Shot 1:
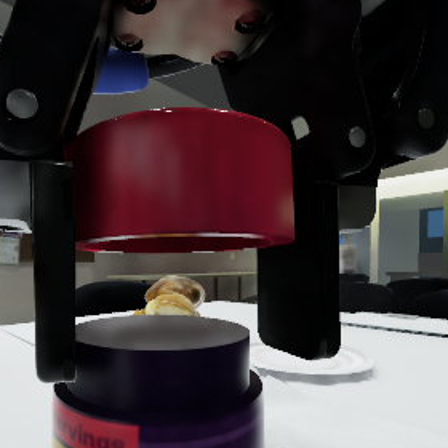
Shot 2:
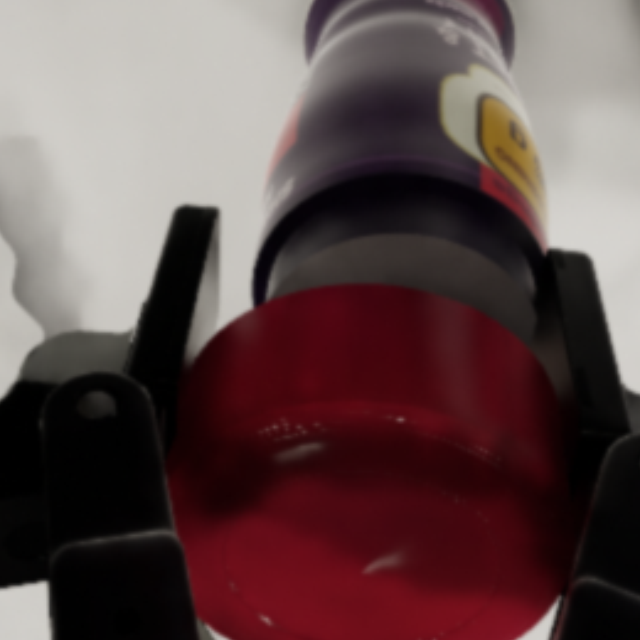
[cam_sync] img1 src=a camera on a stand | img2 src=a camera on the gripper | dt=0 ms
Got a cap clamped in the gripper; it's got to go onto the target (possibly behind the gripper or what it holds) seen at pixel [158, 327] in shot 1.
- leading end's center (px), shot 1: [177, 246]
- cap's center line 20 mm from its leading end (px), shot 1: [176, 160]
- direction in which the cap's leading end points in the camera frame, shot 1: [0.02, 1.00, -0.01]
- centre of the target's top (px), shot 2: [399, 348]
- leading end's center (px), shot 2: [368, 428]
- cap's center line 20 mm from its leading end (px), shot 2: [362, 556]
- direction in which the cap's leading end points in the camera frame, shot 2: [0.05, -0.53, 0.84]
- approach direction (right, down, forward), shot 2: [0.06, -0.51, 0.86]
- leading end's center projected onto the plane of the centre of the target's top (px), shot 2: [374, 334]
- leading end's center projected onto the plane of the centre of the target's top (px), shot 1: [177, 328]
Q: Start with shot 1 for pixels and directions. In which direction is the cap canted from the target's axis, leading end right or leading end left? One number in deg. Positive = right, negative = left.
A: 1
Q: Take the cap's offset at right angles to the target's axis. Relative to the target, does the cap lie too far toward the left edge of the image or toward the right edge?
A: It lies too far toward the right edge.
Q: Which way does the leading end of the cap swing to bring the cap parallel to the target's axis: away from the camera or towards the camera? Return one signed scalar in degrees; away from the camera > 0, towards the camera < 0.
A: 1
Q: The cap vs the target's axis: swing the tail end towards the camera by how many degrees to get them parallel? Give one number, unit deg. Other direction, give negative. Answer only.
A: 1
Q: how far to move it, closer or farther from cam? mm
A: farther, 1.1 mm
